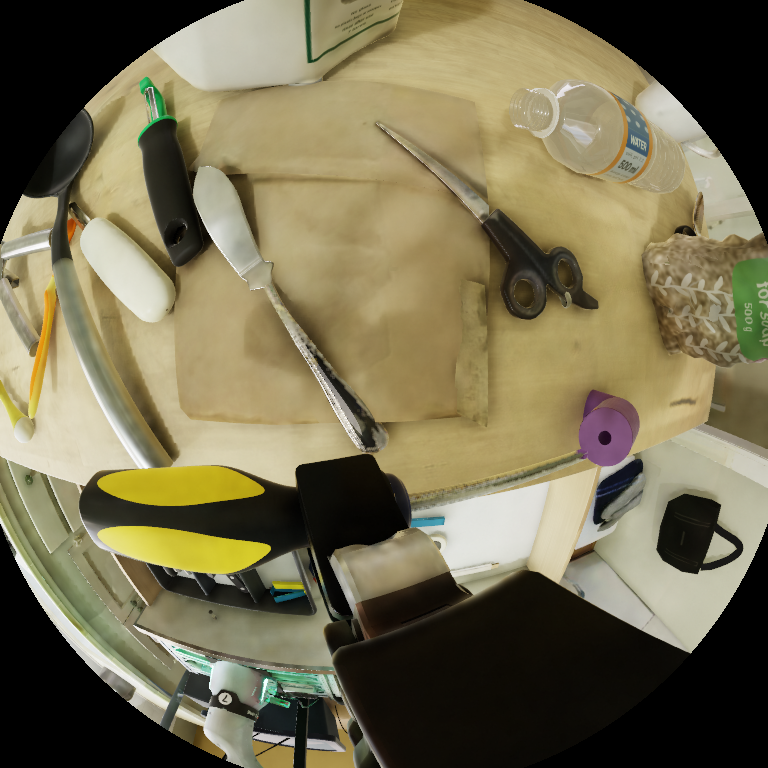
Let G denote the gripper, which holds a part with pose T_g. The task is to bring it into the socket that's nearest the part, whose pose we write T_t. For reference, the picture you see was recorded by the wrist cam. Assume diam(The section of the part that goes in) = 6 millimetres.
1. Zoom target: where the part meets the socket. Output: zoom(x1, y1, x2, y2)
zoom(550, 400, 650, 500)
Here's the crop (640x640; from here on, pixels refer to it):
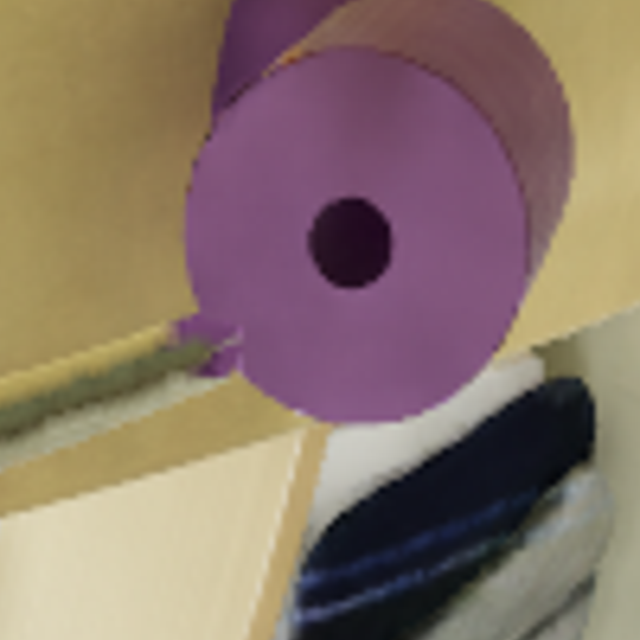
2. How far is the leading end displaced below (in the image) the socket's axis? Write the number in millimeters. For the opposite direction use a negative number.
3.4
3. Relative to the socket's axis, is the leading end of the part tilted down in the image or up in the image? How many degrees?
5° down
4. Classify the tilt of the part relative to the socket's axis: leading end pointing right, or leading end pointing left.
Right
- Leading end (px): (233, 339)
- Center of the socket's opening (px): (350, 243)
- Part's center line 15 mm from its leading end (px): (138, 375)
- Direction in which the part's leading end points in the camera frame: [0.94, -0.01, 0.34]
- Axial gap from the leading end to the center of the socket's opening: 19.5 mm
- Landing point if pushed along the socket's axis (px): (300, 263)
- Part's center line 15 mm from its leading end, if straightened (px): (169, 407)
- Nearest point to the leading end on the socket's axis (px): (289, 318)
